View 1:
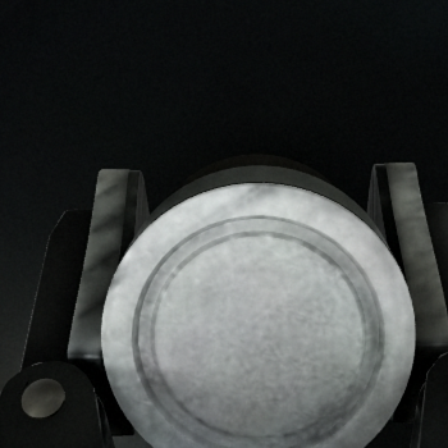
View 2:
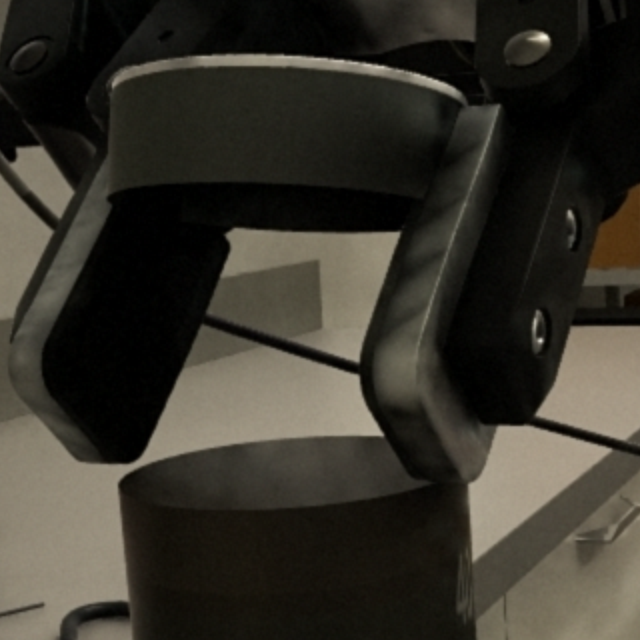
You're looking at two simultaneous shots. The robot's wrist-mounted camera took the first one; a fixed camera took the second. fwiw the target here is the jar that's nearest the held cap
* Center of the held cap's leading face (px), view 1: [258, 305]
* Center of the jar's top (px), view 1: [256, 267]
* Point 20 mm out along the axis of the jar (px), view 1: [256, 280]
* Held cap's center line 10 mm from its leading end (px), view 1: [258, 331]
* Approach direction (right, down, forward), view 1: [0.00, 0.05, 1.00]
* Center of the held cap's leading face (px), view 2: [286, 210]
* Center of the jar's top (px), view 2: [293, 467]
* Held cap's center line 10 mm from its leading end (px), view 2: [289, 122]
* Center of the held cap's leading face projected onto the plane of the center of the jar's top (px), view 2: [301, 462]
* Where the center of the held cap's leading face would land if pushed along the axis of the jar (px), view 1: [258, 282]
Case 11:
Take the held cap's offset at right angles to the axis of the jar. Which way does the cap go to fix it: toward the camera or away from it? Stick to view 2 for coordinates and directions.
Toward the camera, 2.3 mm.
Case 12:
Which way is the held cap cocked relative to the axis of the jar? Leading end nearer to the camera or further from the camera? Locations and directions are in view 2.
Nearer
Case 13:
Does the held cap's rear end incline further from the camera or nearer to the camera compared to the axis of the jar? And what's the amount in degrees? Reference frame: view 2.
Further, 9 deg
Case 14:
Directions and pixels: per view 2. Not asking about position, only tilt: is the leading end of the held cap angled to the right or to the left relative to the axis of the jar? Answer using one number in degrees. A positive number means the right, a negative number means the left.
-6
